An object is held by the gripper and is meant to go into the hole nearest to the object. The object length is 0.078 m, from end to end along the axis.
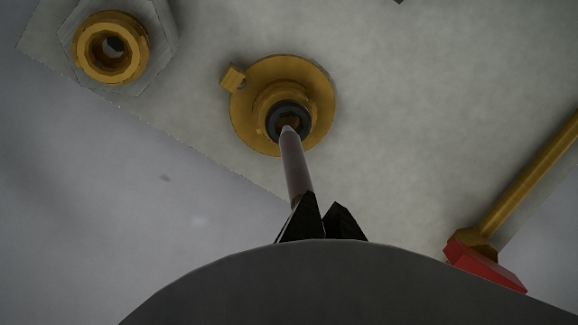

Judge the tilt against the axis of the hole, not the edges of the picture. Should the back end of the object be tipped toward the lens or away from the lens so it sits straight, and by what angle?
Toward the lens, 2°

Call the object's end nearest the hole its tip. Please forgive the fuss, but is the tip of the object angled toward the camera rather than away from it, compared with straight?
Yes

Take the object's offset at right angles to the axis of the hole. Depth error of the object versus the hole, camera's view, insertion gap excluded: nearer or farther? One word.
nearer

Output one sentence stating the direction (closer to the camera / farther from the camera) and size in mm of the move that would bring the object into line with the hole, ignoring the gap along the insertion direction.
Move it 1 mm farther from the camera.

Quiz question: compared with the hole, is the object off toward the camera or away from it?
Toward it

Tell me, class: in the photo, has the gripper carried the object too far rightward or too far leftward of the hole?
It has carried it too far leftward.

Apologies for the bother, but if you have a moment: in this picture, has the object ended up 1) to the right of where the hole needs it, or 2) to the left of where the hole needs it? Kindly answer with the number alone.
2

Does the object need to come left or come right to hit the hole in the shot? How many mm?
Right, 1 mm
